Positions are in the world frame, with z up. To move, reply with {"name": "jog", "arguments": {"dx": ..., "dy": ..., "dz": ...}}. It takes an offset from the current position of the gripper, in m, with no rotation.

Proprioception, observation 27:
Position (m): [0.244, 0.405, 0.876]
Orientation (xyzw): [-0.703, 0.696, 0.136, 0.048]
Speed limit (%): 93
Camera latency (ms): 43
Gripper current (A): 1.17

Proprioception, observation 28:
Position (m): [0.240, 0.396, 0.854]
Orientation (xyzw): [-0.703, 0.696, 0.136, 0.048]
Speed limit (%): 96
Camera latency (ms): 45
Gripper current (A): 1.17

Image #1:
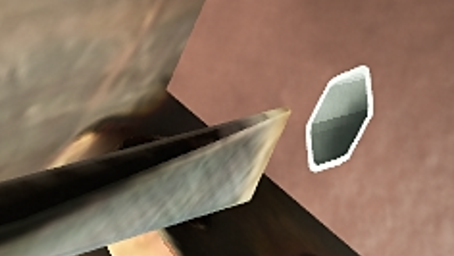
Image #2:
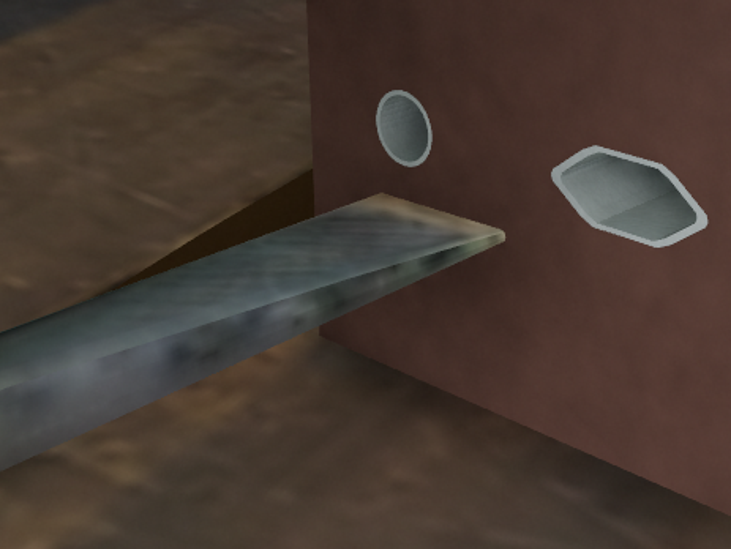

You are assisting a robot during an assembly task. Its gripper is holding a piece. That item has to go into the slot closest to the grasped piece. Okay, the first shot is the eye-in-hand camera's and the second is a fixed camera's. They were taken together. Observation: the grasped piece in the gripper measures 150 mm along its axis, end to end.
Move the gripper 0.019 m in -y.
{"name": "jog", "arguments": {"dx": 0.000, "dy": -0.019, "dz": 0.000}}
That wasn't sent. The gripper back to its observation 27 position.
{"name": "jog", "arguments": {"dx": 0.004, "dy": 0.009, "dz": 0.022}}
